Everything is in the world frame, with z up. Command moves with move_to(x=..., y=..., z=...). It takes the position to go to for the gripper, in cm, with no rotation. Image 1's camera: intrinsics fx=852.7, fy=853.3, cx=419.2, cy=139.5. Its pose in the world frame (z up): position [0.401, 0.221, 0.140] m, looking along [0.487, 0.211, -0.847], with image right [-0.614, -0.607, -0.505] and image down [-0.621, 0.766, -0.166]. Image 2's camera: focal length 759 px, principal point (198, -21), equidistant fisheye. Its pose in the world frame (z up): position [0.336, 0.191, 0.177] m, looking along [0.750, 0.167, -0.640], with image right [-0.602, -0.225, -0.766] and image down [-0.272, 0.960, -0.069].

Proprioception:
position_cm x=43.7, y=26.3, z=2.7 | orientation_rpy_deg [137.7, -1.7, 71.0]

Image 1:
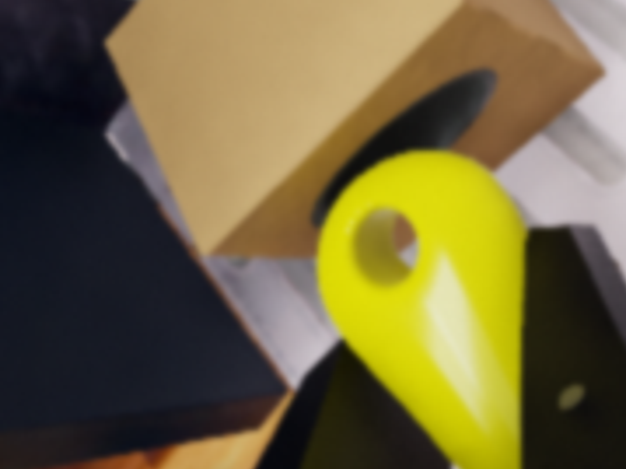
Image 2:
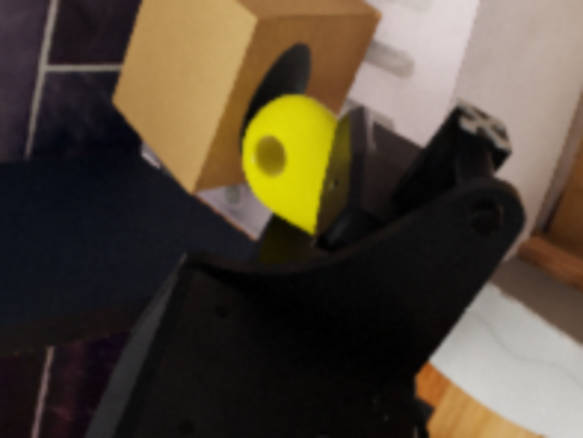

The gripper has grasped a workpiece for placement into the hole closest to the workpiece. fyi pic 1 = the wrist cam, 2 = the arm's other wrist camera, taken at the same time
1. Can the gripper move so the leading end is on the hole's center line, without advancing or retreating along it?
move_to(x=43.6, y=26.0, z=1.8)
